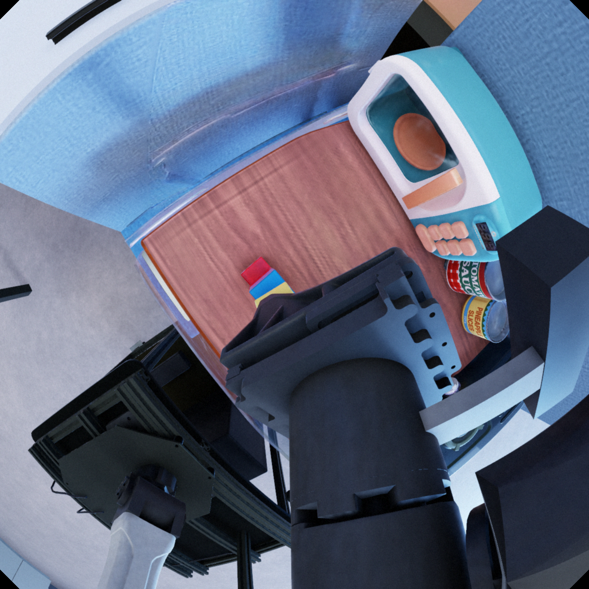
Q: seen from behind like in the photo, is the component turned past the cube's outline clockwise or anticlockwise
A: clockwise
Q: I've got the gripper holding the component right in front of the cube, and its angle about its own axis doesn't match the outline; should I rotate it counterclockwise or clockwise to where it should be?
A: Rotate it 8° counterclockwise.
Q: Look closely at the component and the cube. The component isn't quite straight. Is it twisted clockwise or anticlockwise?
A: clockwise
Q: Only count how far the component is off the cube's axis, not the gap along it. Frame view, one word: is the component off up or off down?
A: down
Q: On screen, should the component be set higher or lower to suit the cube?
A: higher
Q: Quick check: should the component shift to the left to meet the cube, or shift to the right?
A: It should shift to the left.
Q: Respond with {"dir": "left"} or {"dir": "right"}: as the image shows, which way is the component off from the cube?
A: {"dir": "right"}
